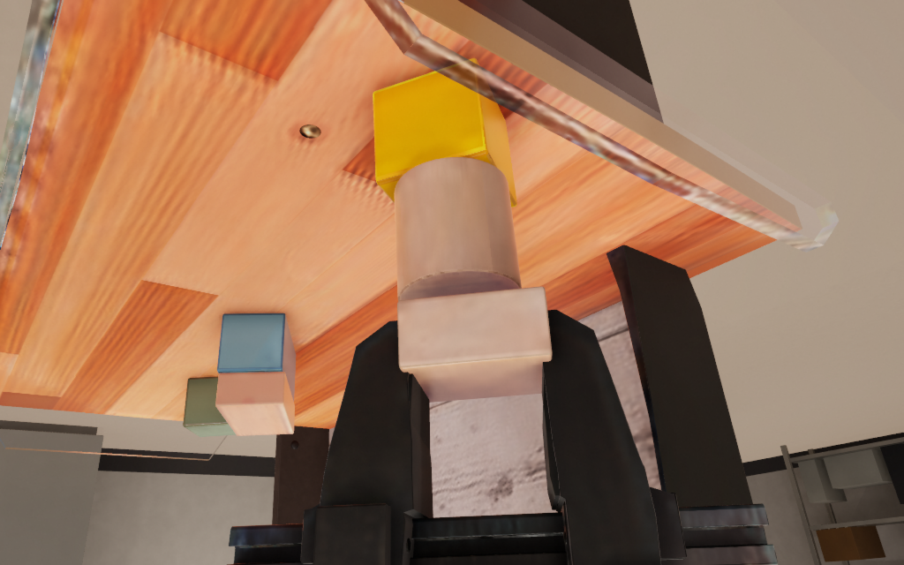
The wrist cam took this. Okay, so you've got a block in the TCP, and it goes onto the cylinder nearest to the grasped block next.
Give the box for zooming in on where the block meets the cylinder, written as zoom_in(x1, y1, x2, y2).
zoom_in(280, 160, 600, 480)
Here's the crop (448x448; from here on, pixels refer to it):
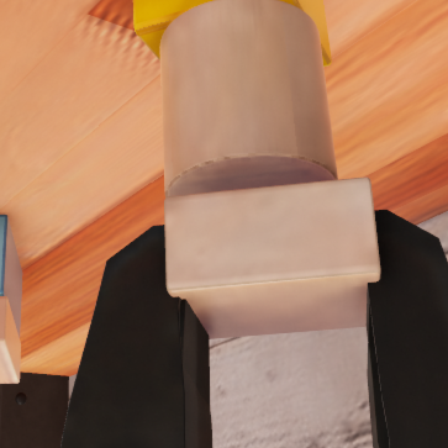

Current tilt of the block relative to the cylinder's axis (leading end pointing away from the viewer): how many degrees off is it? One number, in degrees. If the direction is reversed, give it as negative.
-0.5

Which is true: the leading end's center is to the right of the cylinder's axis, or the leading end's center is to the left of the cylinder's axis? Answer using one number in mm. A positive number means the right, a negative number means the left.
3.4

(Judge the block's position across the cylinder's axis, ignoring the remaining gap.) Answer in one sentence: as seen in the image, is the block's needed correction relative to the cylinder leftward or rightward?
Its needed correction is leftward.

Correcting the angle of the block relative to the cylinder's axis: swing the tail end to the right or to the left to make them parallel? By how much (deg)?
1.4 degrees right

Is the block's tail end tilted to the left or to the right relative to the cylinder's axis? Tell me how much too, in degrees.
1.4 degrees left

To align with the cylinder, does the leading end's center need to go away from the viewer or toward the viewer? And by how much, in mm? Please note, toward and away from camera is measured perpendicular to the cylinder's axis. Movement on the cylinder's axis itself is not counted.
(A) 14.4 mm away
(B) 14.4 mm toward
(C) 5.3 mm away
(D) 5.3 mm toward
C

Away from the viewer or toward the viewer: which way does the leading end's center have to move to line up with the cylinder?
away

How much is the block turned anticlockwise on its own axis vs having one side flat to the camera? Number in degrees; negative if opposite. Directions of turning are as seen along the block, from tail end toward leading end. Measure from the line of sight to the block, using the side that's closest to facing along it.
4.3

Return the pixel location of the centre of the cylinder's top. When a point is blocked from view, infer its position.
(251, 194)

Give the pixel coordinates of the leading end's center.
(275, 220)

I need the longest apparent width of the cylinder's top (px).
174

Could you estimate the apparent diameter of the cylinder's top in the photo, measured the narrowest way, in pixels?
70

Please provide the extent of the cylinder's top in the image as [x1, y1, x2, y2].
[165, 154, 338, 226]

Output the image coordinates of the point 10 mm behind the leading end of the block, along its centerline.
(279, 281)

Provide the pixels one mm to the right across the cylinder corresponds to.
6.0

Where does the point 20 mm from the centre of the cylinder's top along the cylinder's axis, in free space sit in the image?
(261, 310)

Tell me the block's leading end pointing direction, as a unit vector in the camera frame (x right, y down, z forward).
[-0.05, -0.91, 0.42]

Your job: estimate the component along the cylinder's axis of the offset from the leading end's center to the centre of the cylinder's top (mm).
7.3

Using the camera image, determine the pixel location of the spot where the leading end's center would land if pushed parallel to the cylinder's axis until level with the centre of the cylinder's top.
(271, 179)

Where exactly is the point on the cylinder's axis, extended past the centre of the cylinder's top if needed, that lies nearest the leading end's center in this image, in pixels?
(255, 234)

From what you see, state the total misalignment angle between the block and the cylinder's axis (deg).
1.4
